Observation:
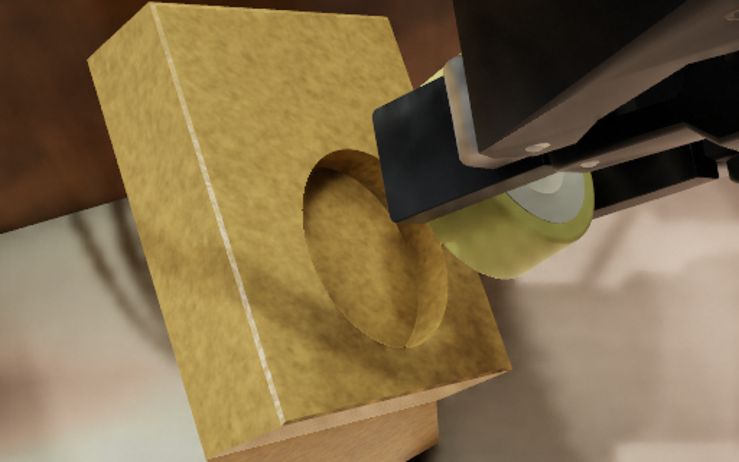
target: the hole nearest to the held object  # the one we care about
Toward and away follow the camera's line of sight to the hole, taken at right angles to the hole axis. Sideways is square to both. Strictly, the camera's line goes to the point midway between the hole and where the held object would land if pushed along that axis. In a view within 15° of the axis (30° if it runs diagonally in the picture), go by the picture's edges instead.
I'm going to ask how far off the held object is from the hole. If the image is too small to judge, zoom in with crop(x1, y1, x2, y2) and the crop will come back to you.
crop(180, 0, 640, 460)
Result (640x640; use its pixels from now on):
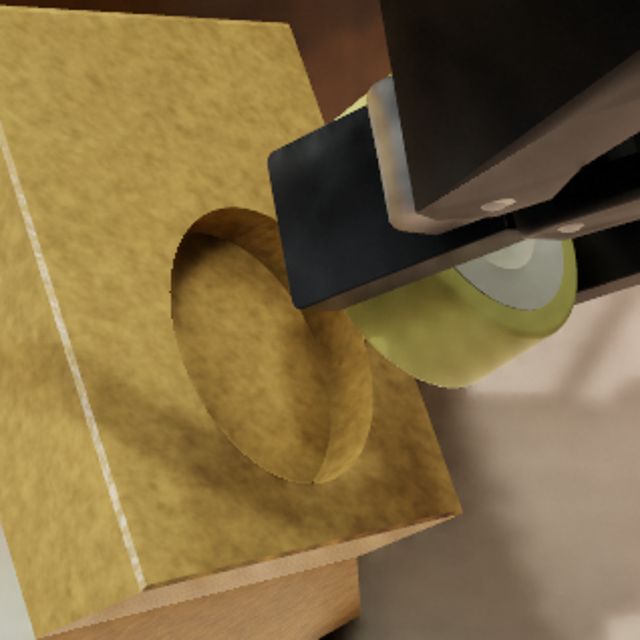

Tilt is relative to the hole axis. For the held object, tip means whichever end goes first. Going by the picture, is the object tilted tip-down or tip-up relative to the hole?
tip-down

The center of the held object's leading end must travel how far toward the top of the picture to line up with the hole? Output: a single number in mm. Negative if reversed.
-2.2

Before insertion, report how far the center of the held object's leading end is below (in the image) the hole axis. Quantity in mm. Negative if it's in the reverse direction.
-2.2

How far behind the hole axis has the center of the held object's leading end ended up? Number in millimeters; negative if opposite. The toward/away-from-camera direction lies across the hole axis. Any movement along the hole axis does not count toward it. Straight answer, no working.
+1.8

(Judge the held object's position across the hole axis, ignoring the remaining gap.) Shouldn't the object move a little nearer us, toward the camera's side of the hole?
Yes

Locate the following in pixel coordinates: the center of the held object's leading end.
(400, 255)

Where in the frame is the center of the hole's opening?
(275, 342)

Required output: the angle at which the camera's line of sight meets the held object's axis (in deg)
54

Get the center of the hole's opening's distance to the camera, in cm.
26.3 cm

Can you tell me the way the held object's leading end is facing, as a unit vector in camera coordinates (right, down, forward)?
[-0.61, 0.45, 0.65]

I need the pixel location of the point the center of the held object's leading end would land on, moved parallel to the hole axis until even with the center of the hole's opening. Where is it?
(275, 325)

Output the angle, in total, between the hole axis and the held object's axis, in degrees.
5
